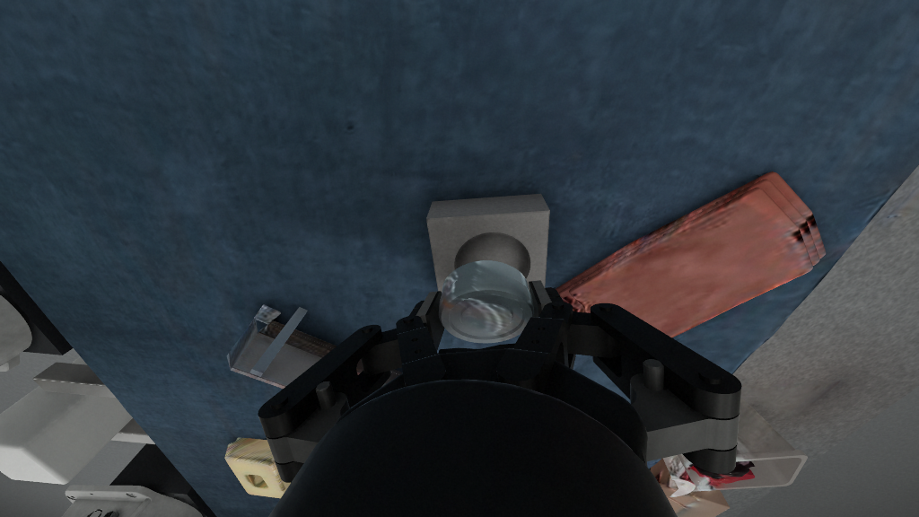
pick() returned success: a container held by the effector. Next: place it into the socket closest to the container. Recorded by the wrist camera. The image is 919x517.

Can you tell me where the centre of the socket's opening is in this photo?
[492, 266]
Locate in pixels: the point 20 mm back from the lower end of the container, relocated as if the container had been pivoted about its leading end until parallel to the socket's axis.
[485, 311]
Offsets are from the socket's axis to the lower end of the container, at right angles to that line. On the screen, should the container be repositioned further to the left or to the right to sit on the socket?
It should be repositioned further to the right.
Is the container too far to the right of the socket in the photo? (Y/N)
N
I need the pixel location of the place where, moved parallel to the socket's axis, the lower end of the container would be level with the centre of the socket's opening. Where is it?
[483, 259]
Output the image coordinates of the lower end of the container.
[484, 288]
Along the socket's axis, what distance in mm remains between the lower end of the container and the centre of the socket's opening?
34 mm
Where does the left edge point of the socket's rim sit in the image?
[454, 268]
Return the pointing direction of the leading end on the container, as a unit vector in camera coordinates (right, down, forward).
[0.02, -0.69, 0.72]
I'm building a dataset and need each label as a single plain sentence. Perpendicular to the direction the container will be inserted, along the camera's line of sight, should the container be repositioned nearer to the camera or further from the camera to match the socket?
It should be repositioned further from the camera.
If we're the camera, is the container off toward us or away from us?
toward us
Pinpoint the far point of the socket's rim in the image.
[493, 296]
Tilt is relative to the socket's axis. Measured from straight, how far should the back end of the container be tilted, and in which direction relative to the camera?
12°, toward the camera
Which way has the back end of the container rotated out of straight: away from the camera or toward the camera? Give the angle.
Away from the camera, 12°
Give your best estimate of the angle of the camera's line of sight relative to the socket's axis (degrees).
33°
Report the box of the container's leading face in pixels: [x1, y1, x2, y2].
[443, 258, 526, 313]
